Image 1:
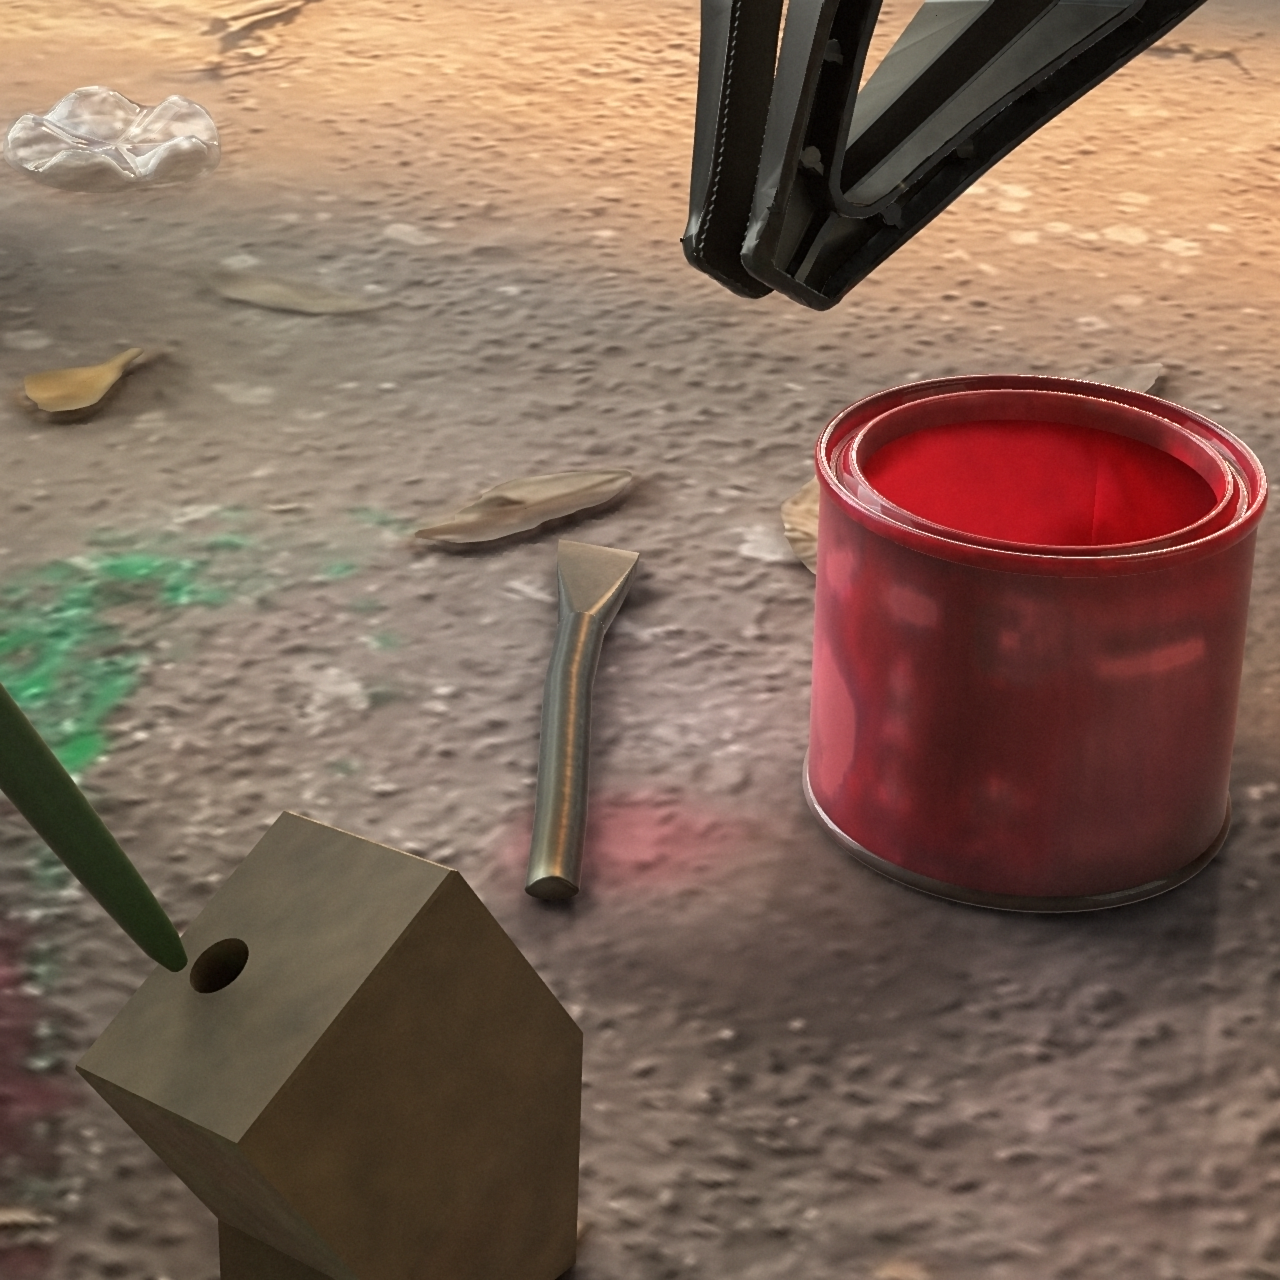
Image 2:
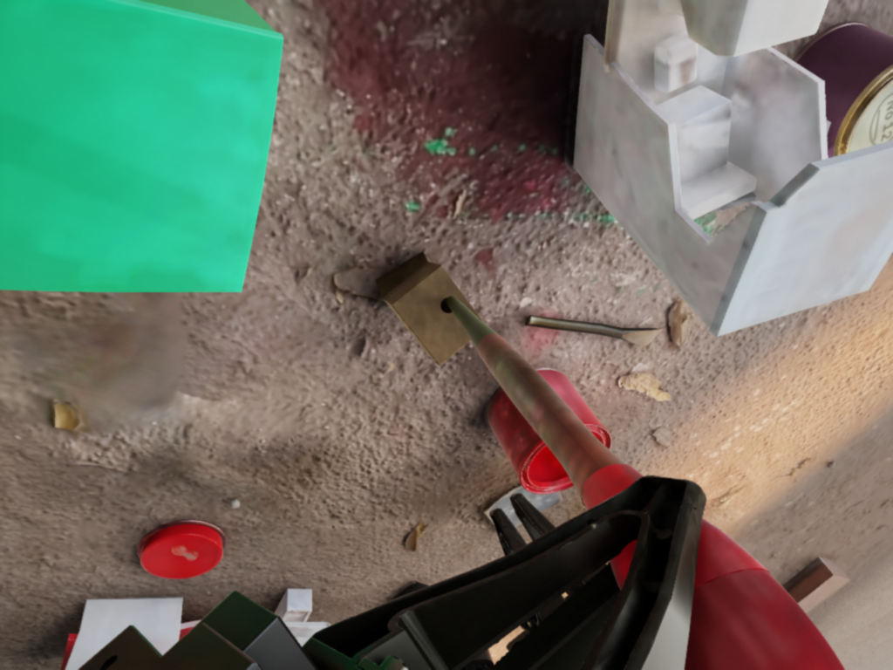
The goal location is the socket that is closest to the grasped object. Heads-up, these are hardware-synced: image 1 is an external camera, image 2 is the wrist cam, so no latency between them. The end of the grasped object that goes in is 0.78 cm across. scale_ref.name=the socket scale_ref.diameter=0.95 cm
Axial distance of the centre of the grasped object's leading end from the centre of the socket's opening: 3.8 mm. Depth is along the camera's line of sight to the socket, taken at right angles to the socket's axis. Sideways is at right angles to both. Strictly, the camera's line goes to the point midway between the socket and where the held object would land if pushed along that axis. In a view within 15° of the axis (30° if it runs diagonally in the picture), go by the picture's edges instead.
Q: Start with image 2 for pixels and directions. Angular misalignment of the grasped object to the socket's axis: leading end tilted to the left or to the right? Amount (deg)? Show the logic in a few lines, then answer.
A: Leading end at (450, 298)
50 mm back along its center line: (465, 316)
If it were straight, that would be at (472, 308)
The difference has a component of 6.9 px to the left
At about 1.85 px/mm, that's 6.9 / 1.85 = 3.7 mm
Its back end leans asin(3.7 / 50) = 4° that way, so its leading end points to the right
Answer: Right, 4°

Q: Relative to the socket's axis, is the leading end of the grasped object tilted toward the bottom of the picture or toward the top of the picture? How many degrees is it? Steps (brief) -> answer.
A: Leading end at (450, 298)
50 mm back along its center line: (465, 316)
If it were straight, that would be at (472, 308)
The difference has a component of 7.6 px toward the bottom of the picture
At about 1.9 px/mm, that's 7.6 / 1.9 = 4.0 mm
Its back end leans asin(4.0 / 50) = 5° that way, so its leading end points toward the top of the picture
Answer: Up, 5°

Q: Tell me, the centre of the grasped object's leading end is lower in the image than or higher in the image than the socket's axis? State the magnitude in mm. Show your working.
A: Leading end at (450, 298), socket at (448, 305)
Gap along the axis ≈ 3.8 mm
Pushed straight in, it lands at (448, 298)
Its miss has a component of 7.2 px toward the top of the picture
Scale that way ≈ 1.66 px/mm
Offset = 7.2 / 1.66 = 4.3 mm
Answer: Higher, 4.3 mm
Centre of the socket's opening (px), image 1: (219, 965)
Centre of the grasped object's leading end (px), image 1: (178, 963)
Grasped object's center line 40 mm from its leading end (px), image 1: (39, 785)
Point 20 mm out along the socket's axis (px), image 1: (141, 877)
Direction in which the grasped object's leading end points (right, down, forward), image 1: [0.35, 0.65, 0.67]
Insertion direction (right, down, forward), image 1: [0.44, 0.66, 0.61]
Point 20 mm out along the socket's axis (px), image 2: (456, 309)
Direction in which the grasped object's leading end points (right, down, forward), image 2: [-0.15, -0.24, 0.96]
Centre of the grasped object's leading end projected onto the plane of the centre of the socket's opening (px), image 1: (192, 979)
